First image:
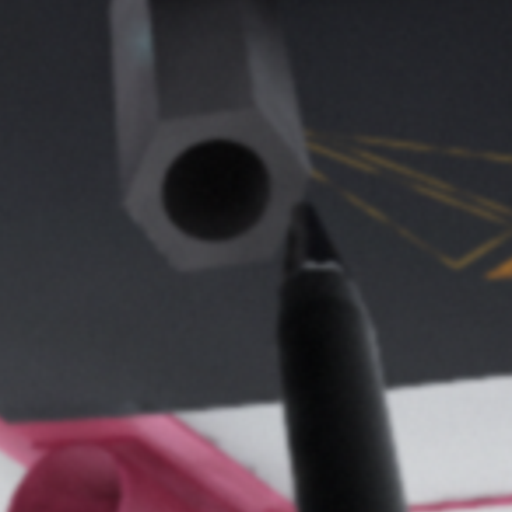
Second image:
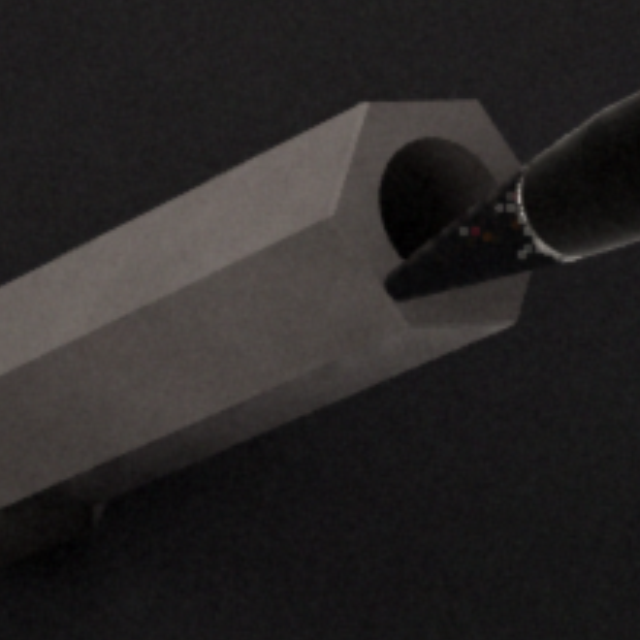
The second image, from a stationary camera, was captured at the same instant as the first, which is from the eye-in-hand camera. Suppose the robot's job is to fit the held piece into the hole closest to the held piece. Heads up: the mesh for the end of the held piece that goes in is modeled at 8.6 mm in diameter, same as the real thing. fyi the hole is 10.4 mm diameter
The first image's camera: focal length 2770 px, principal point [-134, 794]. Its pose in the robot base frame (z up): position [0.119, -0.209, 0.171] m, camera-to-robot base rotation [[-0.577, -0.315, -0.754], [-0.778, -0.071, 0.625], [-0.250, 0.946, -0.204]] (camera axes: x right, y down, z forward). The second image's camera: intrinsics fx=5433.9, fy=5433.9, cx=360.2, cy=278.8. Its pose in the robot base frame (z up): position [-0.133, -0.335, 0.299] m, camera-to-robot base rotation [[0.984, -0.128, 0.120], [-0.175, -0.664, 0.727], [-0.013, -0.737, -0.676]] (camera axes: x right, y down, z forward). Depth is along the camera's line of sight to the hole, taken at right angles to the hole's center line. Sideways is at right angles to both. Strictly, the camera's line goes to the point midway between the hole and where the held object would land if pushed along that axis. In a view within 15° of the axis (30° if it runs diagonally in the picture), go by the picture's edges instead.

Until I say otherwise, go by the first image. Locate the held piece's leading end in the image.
[302, 211]
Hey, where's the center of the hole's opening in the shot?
[216, 191]
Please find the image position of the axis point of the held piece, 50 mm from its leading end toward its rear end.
[343, 461]
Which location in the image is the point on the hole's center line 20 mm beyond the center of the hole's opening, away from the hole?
[227, 277]
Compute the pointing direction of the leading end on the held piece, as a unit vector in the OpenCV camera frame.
[0.06, -0.58, 0.81]
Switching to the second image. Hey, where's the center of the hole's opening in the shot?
[443, 211]
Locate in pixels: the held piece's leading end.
[396, 286]
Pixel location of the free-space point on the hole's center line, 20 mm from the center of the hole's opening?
[614, 131]
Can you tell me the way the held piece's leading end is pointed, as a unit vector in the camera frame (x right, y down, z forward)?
[-0.54, 0.26, 0.80]
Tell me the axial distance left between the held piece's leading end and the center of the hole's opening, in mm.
1.8 mm
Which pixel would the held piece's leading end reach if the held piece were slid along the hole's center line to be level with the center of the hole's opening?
[382, 293]
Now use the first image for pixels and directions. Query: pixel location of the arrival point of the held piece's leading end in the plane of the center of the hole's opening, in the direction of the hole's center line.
[301, 204]
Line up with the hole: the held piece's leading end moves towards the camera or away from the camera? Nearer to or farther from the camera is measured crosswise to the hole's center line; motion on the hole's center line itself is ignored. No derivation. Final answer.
towards
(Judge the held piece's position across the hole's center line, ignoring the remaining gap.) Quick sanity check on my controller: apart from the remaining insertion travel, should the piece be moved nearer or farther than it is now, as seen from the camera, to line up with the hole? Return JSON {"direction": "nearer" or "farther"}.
{"direction": "nearer"}
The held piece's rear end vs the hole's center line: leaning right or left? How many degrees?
left, 0.6 degrees
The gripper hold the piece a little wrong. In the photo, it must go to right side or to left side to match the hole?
Left side
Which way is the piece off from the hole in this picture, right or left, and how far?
Right, 7.7 mm
